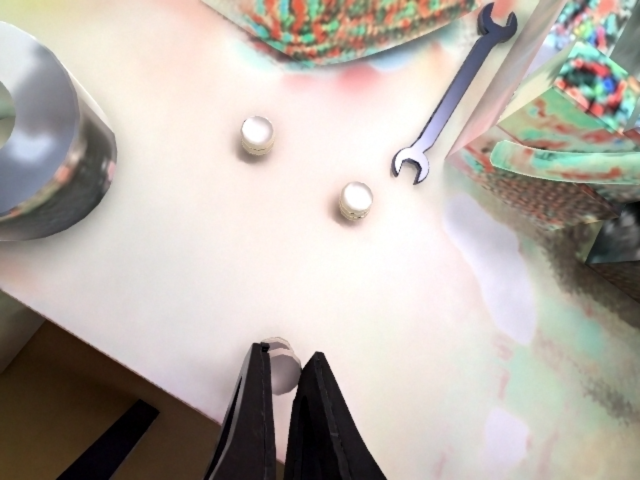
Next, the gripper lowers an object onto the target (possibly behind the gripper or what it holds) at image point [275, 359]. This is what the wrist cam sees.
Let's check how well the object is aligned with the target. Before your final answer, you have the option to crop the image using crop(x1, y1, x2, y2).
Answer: crop(220, 320, 320, 420)
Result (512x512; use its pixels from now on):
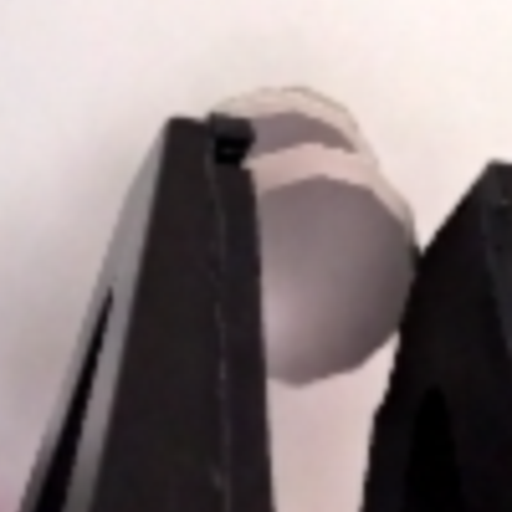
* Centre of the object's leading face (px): [298, 254]
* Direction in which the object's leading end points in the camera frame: [-0.29, -0.05, 0.96]
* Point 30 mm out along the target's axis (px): [307, 297]
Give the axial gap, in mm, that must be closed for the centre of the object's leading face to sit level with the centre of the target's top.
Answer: Unclear when looking along the axis: roughly 6 to 23 mm. A side view would settle it.
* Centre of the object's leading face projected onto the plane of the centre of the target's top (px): [284, 202]
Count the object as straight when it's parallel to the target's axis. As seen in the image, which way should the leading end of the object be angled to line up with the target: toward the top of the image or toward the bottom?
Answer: bottom
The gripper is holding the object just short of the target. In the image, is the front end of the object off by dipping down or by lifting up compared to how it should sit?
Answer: up
